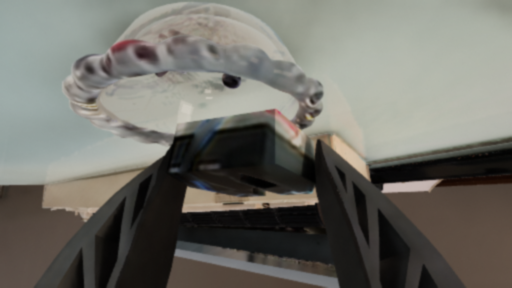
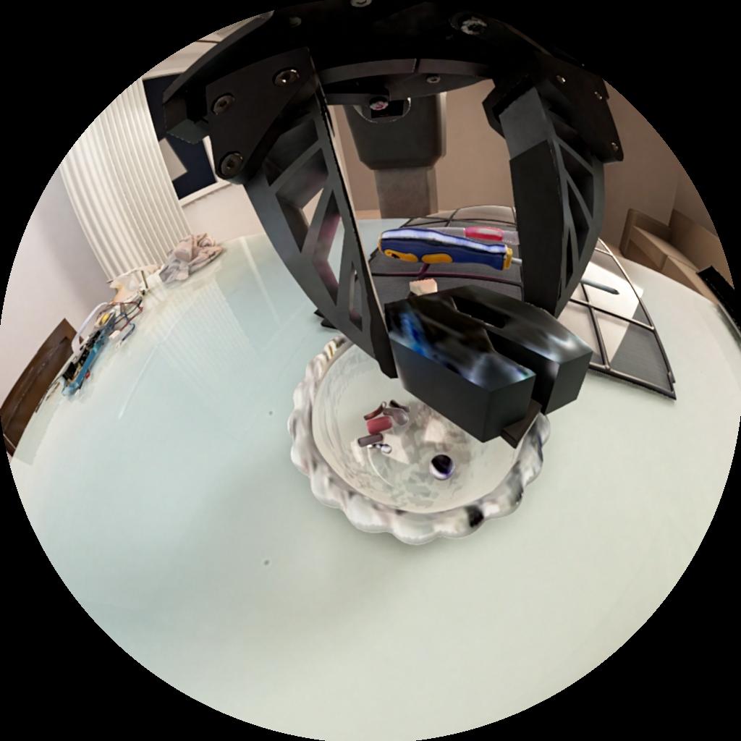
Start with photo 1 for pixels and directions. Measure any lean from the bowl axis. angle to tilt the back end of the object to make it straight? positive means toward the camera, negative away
-9°
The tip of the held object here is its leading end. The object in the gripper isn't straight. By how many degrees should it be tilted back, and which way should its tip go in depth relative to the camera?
9°, tip toward the camera
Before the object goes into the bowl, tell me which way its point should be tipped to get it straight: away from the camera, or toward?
Toward
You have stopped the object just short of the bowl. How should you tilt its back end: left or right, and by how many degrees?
Right, 3°
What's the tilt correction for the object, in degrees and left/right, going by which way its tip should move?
3° left
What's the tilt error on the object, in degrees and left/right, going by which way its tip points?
3° right
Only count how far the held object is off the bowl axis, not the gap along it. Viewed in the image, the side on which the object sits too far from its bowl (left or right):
Right
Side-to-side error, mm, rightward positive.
17.3 mm
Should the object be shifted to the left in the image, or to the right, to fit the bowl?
It should be shifted to the left.
